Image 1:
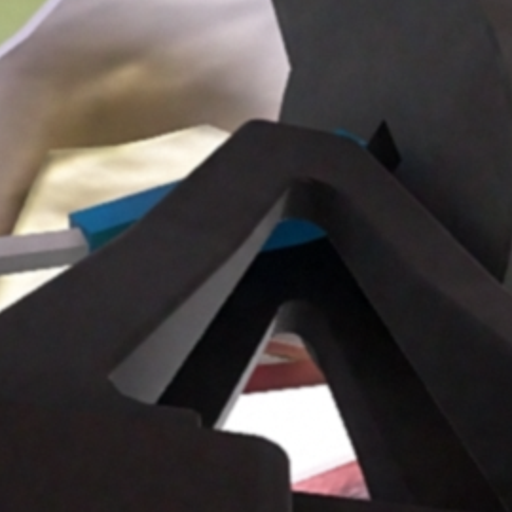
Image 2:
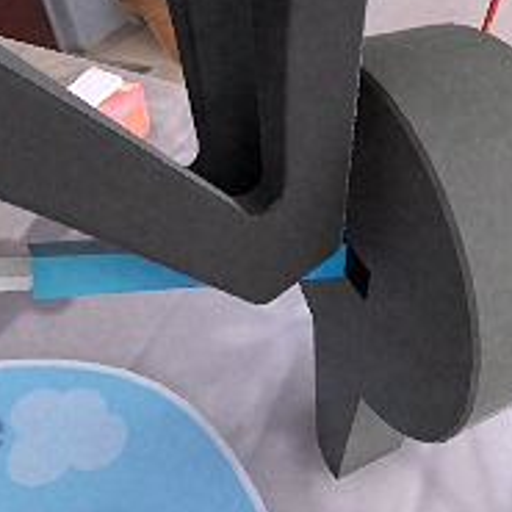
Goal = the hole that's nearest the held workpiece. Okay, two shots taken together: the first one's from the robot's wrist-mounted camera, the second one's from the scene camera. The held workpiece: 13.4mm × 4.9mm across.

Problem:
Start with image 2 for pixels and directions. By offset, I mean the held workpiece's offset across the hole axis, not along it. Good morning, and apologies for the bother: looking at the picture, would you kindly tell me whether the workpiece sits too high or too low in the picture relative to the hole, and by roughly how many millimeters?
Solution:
Too high, by 2 mm
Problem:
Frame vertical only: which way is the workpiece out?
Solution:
Toward the top
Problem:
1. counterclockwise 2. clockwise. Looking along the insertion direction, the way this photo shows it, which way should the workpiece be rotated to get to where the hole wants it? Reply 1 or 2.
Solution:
2
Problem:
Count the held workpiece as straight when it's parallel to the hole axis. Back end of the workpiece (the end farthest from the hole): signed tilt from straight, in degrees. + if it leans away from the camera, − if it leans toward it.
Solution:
-12°
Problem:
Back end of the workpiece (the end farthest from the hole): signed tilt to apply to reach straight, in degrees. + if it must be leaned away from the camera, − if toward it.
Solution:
12°
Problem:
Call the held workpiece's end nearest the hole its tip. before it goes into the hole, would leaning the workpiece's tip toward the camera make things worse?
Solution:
no
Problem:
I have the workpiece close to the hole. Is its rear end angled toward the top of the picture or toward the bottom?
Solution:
Top
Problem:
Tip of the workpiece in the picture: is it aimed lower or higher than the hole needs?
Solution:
lower
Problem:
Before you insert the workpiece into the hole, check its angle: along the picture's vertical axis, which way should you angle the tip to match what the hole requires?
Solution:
Up
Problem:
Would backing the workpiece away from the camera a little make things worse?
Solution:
No
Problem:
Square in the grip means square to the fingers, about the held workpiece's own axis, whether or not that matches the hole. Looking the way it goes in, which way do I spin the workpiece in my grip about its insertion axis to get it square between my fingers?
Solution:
Clockwise
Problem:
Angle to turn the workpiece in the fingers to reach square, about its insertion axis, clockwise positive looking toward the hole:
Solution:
+12°
